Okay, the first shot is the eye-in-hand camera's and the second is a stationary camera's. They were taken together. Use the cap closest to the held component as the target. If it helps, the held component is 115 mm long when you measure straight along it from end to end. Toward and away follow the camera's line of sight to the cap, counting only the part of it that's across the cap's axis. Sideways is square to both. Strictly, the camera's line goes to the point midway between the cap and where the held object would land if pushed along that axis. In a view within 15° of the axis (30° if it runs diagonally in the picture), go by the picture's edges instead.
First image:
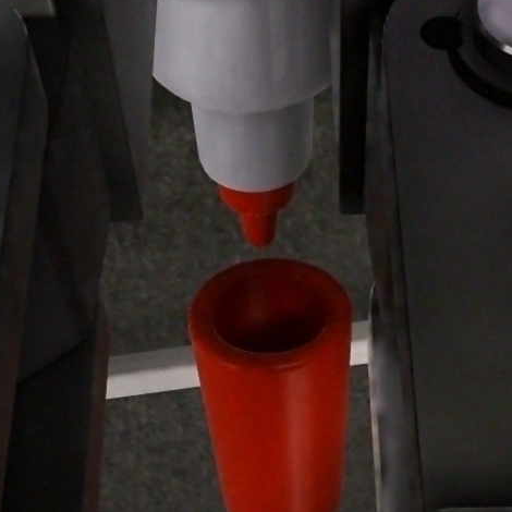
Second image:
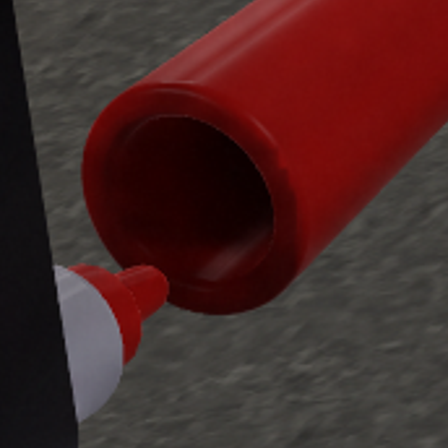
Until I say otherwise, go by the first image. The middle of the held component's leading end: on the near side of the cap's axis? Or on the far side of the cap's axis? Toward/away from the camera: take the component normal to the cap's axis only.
far side
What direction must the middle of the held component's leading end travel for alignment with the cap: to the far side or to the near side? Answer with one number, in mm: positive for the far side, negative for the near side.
-3
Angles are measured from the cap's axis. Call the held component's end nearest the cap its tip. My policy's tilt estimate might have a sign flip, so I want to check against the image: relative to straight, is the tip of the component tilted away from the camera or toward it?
The tip is tilted away from the camera.
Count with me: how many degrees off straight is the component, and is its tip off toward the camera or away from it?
7 degrees, away from the camera.
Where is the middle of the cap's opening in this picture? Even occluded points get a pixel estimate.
[269, 307]
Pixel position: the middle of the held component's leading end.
[261, 249]
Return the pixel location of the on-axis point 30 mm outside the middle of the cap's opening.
[250, 37]
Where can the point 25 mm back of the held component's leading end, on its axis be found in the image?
[249, 40]
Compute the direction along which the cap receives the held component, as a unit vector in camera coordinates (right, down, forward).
[0.06, 0.80, 0.60]
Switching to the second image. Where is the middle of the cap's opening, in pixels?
[187, 204]
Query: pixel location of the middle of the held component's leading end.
[165, 276]
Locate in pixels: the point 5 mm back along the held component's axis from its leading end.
[122, 301]
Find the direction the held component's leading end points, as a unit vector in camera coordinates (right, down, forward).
[0.61, -0.33, 0.72]
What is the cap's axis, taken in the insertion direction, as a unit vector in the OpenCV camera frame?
[0.56, -0.44, 0.70]
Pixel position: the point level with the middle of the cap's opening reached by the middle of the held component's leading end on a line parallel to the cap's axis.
[206, 241]
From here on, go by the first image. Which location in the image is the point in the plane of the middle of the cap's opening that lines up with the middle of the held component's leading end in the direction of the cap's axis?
[263, 289]
